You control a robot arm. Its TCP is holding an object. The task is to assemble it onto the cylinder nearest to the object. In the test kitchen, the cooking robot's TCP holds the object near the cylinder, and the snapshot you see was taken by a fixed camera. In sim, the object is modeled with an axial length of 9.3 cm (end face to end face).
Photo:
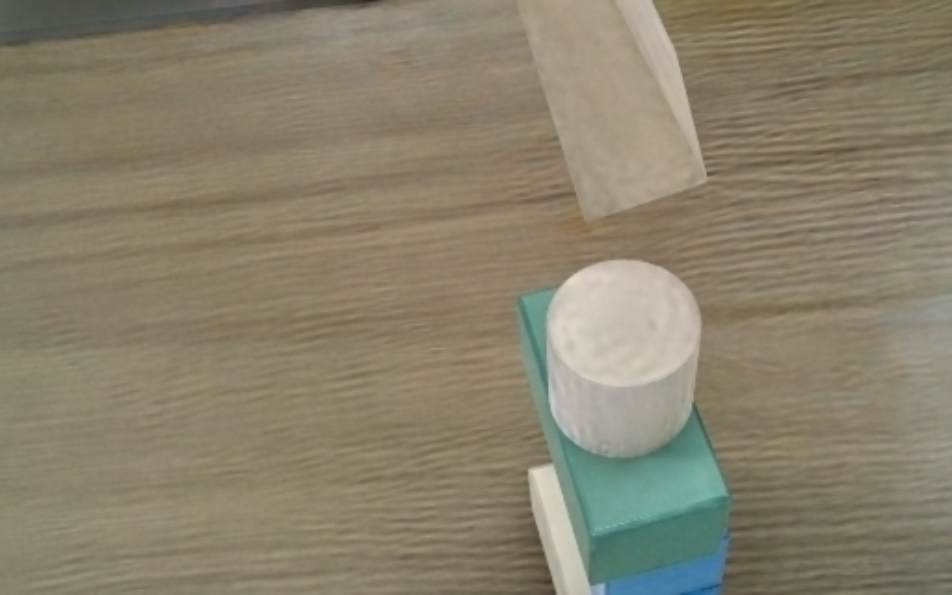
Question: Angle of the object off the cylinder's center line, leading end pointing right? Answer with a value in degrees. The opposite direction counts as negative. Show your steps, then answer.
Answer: Leading end at [628, 140]
30 mm back along its center line: [579, 22]
If it were straight, that would be at [634, 1]
The difference has a component of 53.6 px left
At about 7.01 px/mm, that's 53.6 / 7.01 = 7.6 mm
Its top leans asin(7.6 / 30) = 15° that way, so its leading end points right
Answer: 15
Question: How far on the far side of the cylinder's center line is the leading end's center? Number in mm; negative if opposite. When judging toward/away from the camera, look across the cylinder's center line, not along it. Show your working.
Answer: Leading end at [628, 140], cylinder at [623, 318]
Gap along the axis ≈ 40.3 mm
Pushed straight on, it lands at [623, 278]
Its miss has a component of 40.4 px away from the camera
Scale that way ≈ 4.31 px/mm
Offset = 40.4 / 4.31 = 9.4 mm
Answer: 9.4
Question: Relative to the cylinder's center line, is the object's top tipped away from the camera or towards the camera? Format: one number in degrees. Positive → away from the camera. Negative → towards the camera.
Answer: -6
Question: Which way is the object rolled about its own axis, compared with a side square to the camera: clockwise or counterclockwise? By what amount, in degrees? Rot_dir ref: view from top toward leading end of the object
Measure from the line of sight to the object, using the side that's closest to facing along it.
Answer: 9° clockwise
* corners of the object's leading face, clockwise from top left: [563, 94], [669, 60], [700, 192], [586, 224]
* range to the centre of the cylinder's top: 21.5 cm
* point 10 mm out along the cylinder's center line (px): [624, 289]
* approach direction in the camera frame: [0.09, 0.55, 0.83]
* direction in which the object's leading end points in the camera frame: [0.35, 0.45, 0.82]
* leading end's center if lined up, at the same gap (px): [628, 184]
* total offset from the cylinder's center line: 9.4 mm
